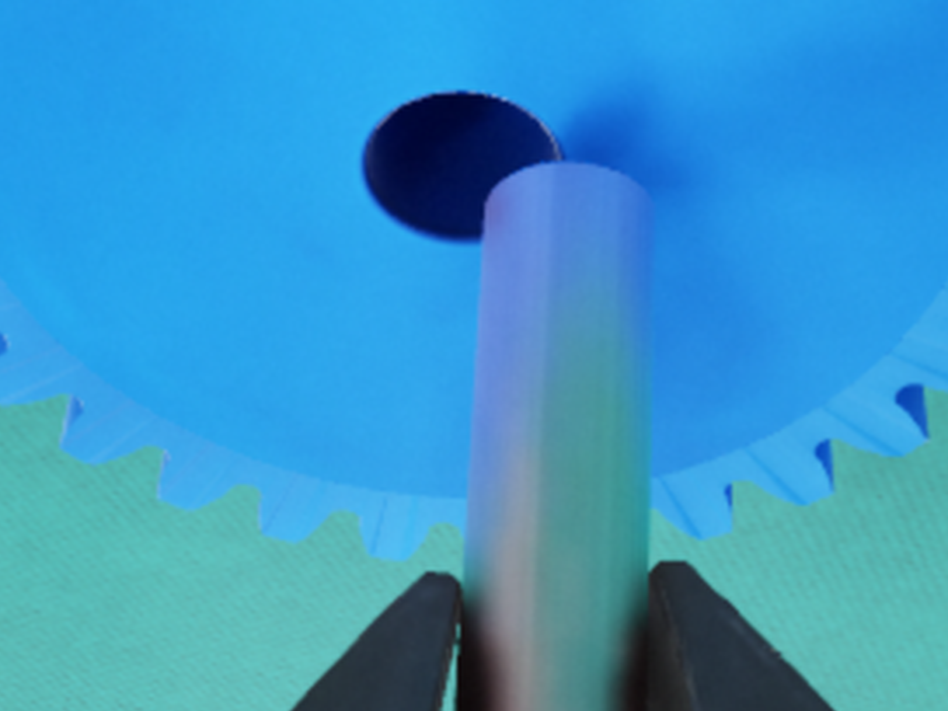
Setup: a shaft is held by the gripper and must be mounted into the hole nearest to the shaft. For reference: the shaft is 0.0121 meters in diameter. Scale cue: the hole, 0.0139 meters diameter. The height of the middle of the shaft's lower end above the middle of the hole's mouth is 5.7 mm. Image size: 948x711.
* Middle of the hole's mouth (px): (463, 171)
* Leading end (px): (570, 209)
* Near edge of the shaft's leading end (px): (574, 157)
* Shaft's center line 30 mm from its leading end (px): (554, 590)
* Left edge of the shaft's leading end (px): (484, 205)
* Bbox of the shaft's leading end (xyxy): [485, 157, 655, 258]
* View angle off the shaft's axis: 54°
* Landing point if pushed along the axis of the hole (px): (571, 154)

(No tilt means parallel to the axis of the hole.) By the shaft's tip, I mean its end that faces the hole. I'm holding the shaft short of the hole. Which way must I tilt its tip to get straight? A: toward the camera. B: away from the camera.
B

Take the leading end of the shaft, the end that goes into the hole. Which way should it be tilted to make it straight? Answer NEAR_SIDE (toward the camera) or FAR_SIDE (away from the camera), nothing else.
FAR_SIDE

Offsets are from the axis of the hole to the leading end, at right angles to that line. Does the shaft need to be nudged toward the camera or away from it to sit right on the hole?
Away from it

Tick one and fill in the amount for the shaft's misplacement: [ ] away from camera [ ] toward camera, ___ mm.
Toward camera, 2.0 mm

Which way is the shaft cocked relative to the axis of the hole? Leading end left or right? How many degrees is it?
Right, 1°
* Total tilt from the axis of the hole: 10°
